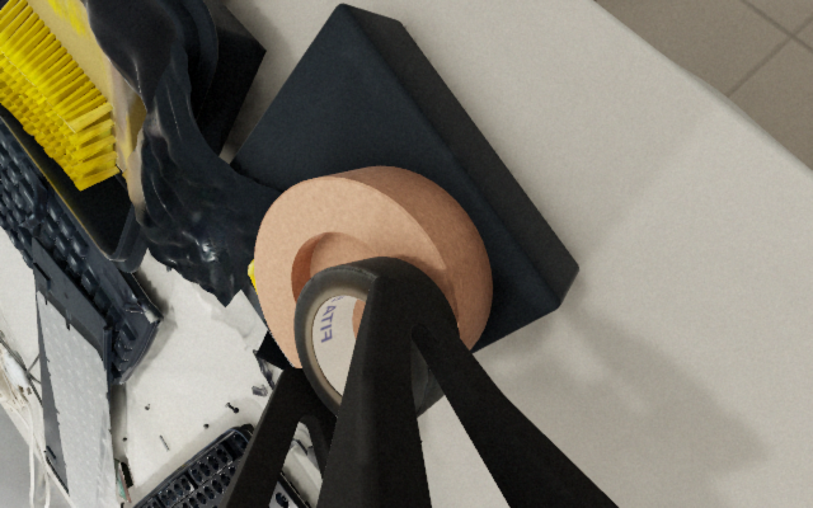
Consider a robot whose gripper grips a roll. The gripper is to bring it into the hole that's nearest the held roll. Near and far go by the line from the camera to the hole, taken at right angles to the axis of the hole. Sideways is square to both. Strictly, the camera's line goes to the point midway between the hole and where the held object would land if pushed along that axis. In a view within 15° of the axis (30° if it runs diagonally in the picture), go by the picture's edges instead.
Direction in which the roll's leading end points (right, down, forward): [0.57, -0.17, 0.81]

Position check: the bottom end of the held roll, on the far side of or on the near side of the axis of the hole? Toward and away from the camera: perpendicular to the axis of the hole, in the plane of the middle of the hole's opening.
Near side
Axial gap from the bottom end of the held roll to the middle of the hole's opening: 10.6 mm

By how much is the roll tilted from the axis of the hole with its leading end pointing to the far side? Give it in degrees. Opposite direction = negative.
0

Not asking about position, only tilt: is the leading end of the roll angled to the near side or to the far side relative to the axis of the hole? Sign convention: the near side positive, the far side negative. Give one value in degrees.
0
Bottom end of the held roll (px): [389, 337]

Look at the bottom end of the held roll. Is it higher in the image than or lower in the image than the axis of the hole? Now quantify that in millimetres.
Lower, 18.5 mm
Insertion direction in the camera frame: [0.49, -0.28, 0.82]
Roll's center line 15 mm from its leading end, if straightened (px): [362, 360]
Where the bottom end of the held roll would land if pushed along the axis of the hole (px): [406, 323]
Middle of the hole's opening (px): [342, 302]
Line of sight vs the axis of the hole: 45°

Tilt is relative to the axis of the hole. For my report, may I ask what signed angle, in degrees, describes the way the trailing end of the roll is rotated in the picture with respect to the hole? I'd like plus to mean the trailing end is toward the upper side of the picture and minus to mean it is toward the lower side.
+8°

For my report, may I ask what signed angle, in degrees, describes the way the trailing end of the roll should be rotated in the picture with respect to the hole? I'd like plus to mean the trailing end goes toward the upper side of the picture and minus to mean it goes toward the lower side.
-8°
